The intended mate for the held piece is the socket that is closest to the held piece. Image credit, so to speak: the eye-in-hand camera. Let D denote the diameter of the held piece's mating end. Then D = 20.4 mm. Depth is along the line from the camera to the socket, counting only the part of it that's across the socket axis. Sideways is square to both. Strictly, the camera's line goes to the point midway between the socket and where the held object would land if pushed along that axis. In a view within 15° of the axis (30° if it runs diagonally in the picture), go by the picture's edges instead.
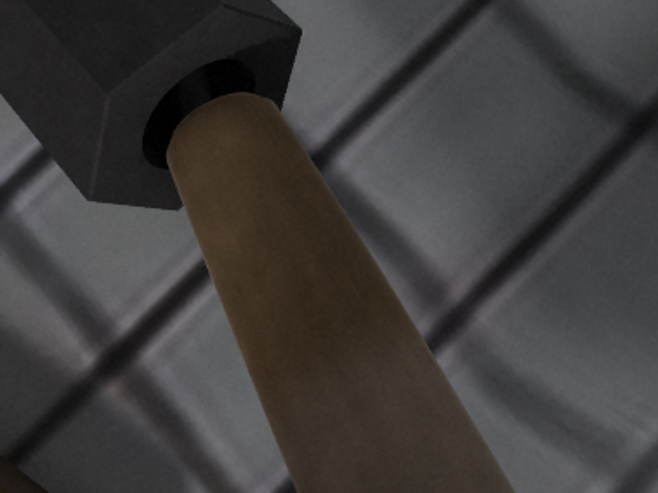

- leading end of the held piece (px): (215, 119)
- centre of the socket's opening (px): (200, 114)
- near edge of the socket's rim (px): (172, 86)
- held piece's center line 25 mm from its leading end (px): (285, 260)
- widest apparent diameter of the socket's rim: 139 px
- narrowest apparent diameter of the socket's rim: 75 px
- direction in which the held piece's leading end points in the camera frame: [-0.43, -0.70, 0.57]
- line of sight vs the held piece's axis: 61.0°
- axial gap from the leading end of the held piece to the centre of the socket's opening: 4.0 mm
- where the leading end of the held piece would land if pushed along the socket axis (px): (199, 103)
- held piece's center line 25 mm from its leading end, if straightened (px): (319, 229)
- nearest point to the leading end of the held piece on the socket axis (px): (215, 130)

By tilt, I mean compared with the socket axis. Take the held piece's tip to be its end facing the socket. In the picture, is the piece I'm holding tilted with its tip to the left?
No

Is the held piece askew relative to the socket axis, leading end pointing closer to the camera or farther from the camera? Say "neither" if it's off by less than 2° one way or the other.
closer

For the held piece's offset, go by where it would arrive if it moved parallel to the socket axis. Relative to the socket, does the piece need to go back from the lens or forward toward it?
Back from the lens, 2.3 mm.

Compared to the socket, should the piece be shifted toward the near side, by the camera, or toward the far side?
Toward the far side, 2.3 mm.
